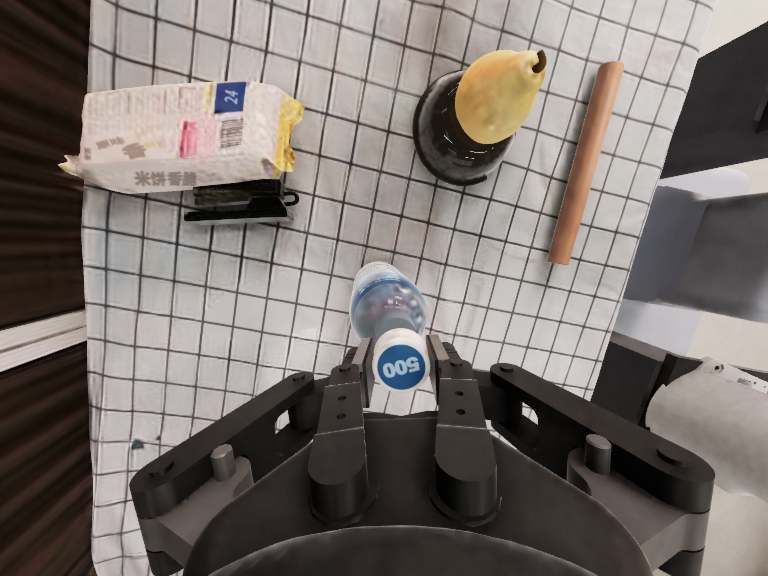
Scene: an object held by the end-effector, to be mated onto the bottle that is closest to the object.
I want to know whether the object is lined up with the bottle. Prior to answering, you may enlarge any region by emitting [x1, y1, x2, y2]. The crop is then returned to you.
[350, 290, 450, 390]
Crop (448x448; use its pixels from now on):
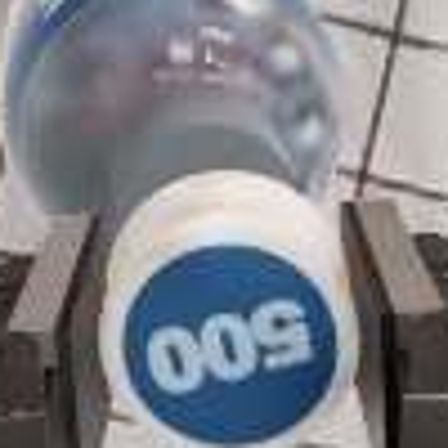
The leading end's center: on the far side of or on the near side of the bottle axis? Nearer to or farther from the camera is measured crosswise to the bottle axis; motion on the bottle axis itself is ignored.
far side
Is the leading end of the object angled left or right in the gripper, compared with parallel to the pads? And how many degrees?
0°
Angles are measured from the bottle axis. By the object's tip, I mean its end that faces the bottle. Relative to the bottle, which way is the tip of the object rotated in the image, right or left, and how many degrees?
Right, 6 degrees
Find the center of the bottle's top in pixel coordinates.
(210, 210)
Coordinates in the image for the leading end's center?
(227, 287)
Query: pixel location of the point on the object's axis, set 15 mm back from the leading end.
(229, 338)
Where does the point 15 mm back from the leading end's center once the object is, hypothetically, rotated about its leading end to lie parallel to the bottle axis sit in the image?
(245, 341)
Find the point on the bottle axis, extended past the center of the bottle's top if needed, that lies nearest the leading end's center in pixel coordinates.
(224, 251)
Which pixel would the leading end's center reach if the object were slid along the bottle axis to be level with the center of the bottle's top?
(212, 243)
